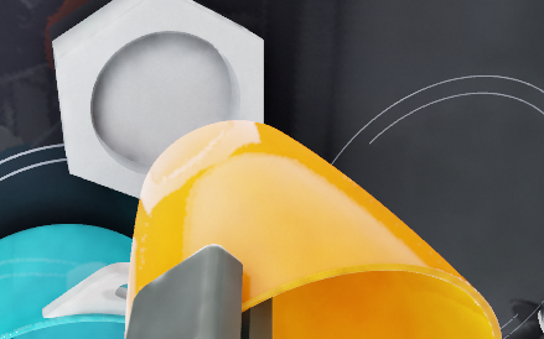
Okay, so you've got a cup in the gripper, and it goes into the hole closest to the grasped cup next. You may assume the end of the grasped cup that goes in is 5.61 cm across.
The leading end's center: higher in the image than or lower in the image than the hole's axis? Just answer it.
lower
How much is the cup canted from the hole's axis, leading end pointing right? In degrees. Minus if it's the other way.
+1.5
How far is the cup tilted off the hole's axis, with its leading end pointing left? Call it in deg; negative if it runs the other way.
-1.5
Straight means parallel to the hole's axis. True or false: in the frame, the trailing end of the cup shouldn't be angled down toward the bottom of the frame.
True
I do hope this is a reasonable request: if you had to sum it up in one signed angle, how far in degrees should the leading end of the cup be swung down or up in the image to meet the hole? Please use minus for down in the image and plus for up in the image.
-9.5°
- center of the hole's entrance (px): (167, 106)
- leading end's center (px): (225, 194)
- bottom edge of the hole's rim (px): (170, 176)
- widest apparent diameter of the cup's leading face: 173 px
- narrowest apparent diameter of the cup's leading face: 137 px
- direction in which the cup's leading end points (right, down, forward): [-0.27, -0.50, 0.83]
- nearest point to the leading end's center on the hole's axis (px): (214, 174)
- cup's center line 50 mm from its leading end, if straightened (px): (287, 286)
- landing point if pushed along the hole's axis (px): (177, 123)
